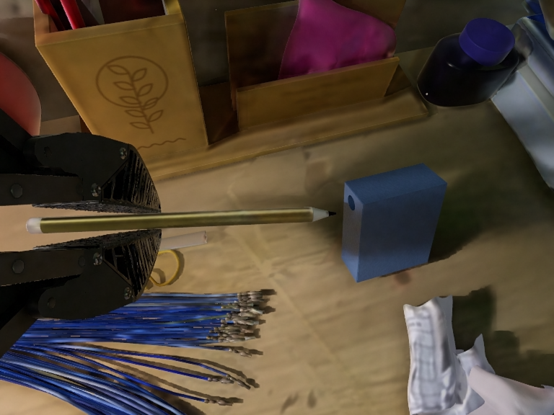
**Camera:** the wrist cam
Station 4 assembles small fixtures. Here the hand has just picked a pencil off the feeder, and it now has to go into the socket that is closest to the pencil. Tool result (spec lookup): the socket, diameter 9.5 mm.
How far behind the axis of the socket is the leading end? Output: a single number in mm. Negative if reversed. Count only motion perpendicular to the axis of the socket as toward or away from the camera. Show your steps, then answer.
Leading end at [336, 213], socket at [351, 202]
Gap along the axis ≈ 12.0 mm
Pushed straight in, it lands at [355, 208]
Its miss has a component of 2.8 px toward the viewer
Scale that way ≈ 0.65 px/mm
Offset = 2.8 / 0.65 = 4.3 mm
So: -4.3
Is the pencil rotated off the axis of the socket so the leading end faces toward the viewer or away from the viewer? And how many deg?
3° toward
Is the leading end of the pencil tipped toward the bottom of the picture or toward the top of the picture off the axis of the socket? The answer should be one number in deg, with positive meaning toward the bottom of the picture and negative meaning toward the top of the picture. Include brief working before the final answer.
Leading end at [336, 213]
50 mm back along its center line: [248, 217]
If it were straight, that would be at [251, 235]
The difference has a component of 18.4 px toward the top of the picture
At about 1.81 px/mm, that's 18.4 / 1.81 = 10.2 mm
Its rear end leans asin(10.2 / 50) = 12° that way, so its leading end points toward the bottom of the picture
So: 12
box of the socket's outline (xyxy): [347, 195, 354, 210]
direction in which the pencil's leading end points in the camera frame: [0.99, -0.04, 0.11]
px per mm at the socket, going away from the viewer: 0.6
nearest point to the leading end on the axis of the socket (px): [332, 207]
